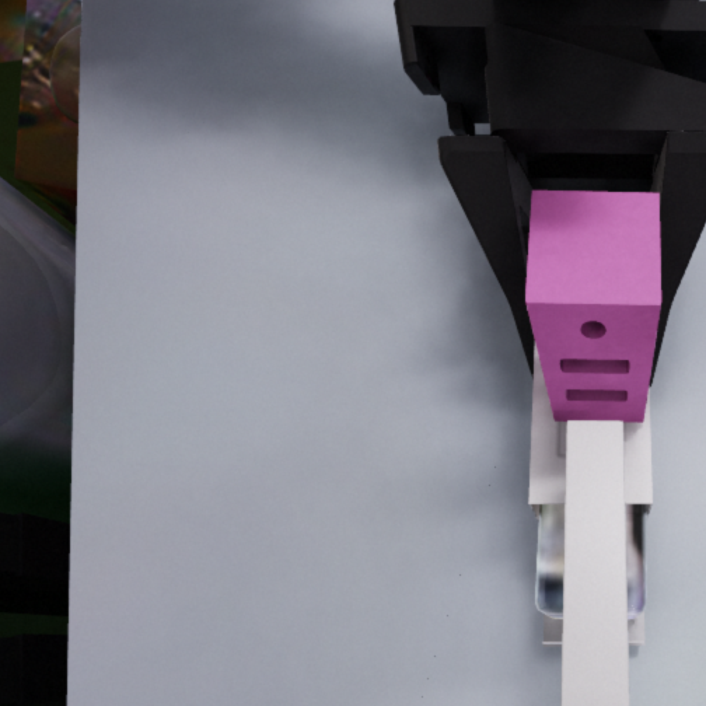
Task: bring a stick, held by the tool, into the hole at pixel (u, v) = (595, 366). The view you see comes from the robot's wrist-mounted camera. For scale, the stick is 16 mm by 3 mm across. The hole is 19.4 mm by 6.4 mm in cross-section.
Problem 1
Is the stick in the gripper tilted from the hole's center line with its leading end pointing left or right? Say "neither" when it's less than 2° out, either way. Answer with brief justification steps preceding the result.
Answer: Leading end at [595, 422]
50 mm back along its center line: [595, 598]
If it were straight, that would be at [591, 600]
The difference has a component of 3.4 px right
At about 3.94 px/mm, that's 3.4 / 3.94 = 0.9 mm
Its back end leans asin(0.9 / 50) = 1° that way, so its leading end points left
Final answer: neither
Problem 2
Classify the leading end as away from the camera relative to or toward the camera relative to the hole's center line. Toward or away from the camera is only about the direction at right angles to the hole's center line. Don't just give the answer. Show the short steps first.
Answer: Leading end at [595, 422], hole at [595, 366]
Gap along the axis ≈ 14.2 mm
Pushed straight in, it lands at [596, 378]
Its miss has a component of 11.6 px away from the camera
Scale that way ≈ 2.09 px/mm
Offset = 11.6 / 2.09 = 5.6 mm
Final answer: Away
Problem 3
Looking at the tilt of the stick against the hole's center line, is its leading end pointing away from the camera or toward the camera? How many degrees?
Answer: Away, 4°
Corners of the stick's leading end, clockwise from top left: [566, 419], [623, 420], [623, 425], [567, 425]
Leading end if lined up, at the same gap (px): [594, 412]
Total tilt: 4°
